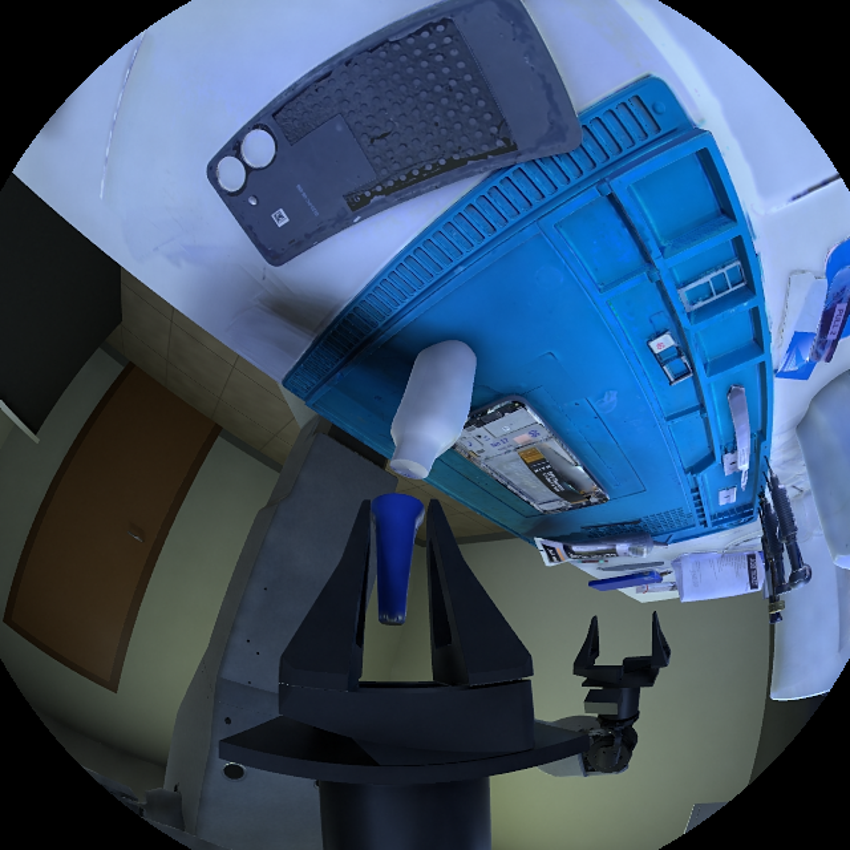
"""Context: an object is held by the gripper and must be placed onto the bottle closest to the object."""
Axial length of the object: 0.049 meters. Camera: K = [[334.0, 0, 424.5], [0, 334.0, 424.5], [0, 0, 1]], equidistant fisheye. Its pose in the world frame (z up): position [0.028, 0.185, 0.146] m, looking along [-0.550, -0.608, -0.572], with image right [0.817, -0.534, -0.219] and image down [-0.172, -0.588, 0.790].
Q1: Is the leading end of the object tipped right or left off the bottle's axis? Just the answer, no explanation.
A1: left
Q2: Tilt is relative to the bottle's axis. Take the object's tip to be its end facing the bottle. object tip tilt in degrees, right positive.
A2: -10
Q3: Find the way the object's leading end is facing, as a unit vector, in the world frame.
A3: [-0.24, -0.01, -0.97]
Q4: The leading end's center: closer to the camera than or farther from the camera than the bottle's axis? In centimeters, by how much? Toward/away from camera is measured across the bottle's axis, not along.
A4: 0.0 cm
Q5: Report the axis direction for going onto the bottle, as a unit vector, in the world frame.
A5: [0.00, 0.00, -1.00]
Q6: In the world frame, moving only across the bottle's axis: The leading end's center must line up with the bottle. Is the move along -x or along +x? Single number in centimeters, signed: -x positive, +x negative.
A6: 0.0
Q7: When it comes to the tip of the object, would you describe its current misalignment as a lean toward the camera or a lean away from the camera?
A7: Away
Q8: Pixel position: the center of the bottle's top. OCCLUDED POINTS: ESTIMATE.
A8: (409, 469)
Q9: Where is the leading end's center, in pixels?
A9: (397, 506)
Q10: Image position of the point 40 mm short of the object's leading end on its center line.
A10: (391, 599)
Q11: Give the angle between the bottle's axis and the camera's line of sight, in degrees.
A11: 63°
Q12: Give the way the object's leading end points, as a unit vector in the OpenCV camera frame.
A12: [0.02, -0.72, 0.70]
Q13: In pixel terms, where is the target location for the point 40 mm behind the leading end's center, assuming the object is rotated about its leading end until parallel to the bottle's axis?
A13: (372, 598)
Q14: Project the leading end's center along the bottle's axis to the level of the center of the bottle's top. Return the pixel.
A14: (408, 469)
